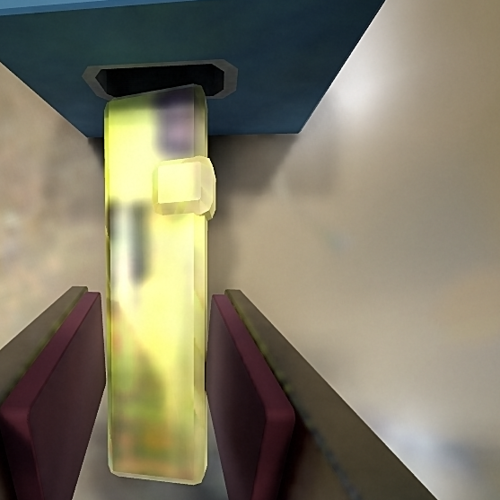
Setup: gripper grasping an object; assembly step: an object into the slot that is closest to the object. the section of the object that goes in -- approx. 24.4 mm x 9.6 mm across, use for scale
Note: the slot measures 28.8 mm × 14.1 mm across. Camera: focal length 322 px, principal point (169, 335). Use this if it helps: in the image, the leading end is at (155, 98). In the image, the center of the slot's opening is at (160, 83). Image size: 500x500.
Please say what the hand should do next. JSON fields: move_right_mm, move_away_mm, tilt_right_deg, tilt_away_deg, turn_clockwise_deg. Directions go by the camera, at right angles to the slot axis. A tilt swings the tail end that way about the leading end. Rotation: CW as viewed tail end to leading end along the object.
{"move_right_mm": 1.2, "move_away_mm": -2.4, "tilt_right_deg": -1, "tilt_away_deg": 12, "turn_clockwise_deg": 5}
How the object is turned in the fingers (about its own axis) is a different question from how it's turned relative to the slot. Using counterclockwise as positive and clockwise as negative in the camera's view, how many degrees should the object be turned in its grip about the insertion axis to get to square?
-15°
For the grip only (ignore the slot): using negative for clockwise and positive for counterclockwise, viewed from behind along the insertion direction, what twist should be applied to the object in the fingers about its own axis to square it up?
-15°
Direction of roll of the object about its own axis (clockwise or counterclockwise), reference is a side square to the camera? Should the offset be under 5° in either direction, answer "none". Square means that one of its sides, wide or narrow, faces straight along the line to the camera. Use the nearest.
Counterclockwise
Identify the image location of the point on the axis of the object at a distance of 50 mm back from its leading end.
(156, 307)
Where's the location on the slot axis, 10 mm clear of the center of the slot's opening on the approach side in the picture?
(159, 132)
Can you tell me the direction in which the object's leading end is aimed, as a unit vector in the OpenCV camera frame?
[0.00, -1.00, -0.04]
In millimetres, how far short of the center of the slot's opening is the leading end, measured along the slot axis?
2.1 mm
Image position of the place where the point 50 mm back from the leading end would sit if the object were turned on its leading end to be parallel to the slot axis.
(151, 305)
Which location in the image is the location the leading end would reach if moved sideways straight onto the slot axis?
(160, 94)
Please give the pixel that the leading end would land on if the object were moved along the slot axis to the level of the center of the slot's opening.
(155, 88)
